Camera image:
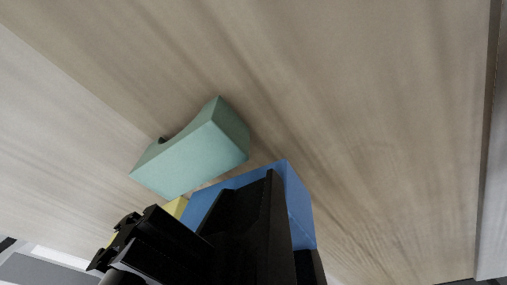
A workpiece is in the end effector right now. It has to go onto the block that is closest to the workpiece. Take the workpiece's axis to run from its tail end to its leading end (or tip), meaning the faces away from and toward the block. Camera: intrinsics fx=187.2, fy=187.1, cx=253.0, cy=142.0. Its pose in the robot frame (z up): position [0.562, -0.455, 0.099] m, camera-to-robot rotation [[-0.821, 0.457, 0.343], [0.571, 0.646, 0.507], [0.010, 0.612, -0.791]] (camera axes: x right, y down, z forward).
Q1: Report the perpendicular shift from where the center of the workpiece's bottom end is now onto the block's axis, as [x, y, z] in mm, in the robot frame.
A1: [18.1, -30.5, 0.0]

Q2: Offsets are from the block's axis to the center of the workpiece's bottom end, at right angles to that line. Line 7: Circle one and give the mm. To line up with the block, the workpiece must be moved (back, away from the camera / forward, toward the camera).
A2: Forward, toward the camera, 6.9 mm

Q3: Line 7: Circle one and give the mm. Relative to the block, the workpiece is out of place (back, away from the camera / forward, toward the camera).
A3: Back, away from the camera, 6.9 mm

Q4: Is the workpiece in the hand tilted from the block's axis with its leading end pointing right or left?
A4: Right

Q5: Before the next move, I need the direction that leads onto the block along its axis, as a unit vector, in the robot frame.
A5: [0.00, 0.00, -1.00]

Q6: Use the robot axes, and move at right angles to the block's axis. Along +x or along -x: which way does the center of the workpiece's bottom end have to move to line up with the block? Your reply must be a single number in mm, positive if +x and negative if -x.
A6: 18.1

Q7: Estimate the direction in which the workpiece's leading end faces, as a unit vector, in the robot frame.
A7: [-0.10, 0.11, -0.99]

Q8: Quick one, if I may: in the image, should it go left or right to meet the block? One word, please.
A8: left

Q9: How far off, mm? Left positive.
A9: -34.8 mm

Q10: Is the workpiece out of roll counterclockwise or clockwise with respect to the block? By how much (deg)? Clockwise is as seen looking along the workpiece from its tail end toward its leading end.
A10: Clockwise, 2 degrees

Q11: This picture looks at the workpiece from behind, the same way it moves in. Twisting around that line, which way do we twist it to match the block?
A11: Counterclockwise.
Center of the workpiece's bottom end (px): (247, 192)
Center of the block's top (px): (186, 168)
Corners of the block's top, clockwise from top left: (126, 175), (210, 119), (250, 160), (169, 202)
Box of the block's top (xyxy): [126, 119, 250, 202]
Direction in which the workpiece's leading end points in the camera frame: [0.14, -0.58, 0.80]
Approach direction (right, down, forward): [-0.01, -0.61, 0.79]
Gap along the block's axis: 5.0 mm
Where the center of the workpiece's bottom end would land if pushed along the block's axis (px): (247, 185)
